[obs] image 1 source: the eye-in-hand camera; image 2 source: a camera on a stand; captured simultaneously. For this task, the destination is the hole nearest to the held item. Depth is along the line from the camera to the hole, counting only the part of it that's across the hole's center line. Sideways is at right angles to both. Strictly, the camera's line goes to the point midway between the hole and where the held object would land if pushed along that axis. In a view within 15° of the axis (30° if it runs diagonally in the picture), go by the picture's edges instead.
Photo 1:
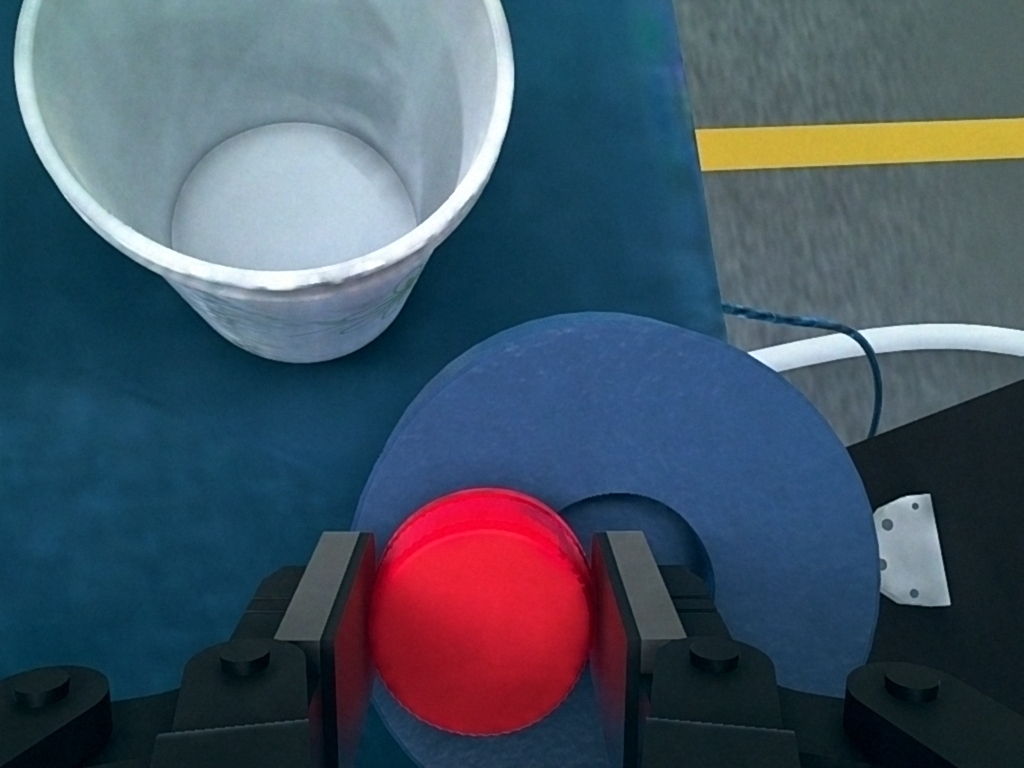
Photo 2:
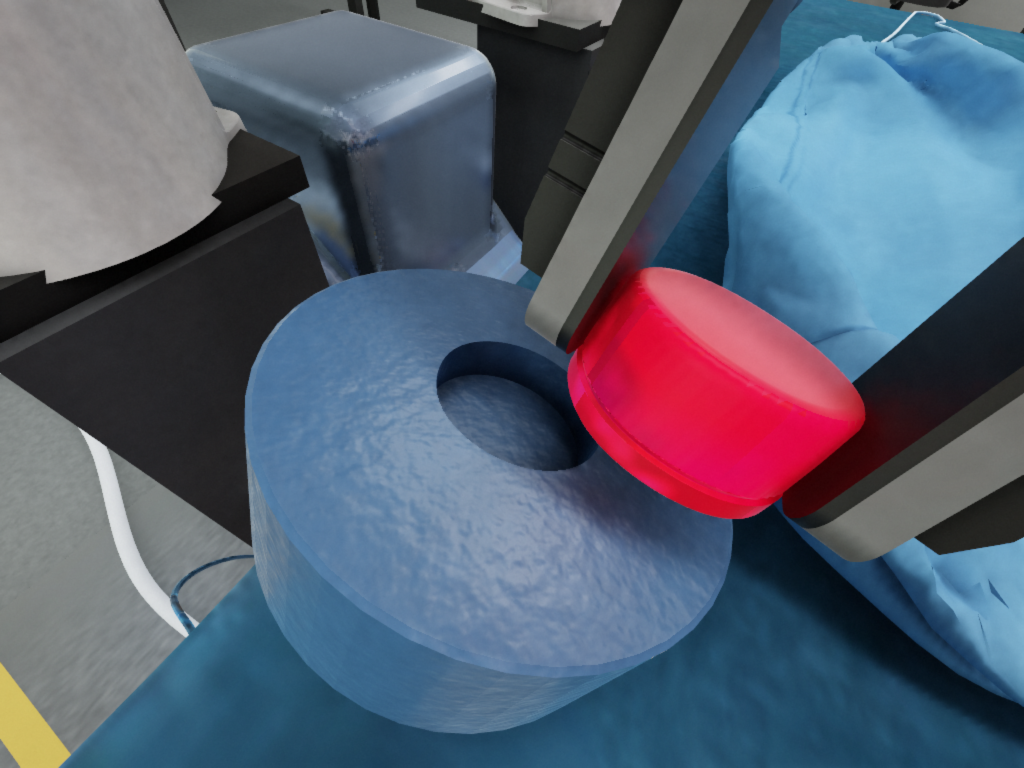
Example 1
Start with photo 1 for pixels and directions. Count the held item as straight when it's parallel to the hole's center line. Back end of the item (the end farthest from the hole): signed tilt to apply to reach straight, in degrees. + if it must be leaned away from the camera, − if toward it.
-3°
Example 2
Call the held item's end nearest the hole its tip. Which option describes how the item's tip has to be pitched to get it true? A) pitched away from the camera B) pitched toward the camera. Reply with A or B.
A
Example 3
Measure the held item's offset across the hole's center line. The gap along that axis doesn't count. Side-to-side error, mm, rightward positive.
-19.7 mm
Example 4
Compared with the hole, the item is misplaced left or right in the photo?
Left
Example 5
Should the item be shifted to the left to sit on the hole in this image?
No
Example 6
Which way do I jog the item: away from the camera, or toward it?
away
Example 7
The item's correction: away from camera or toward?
Away from the camera.
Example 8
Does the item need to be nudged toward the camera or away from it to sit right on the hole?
Away from it
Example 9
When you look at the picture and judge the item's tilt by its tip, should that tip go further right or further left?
The tip should go further left.
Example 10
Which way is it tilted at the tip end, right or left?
right
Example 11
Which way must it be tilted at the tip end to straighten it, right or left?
left
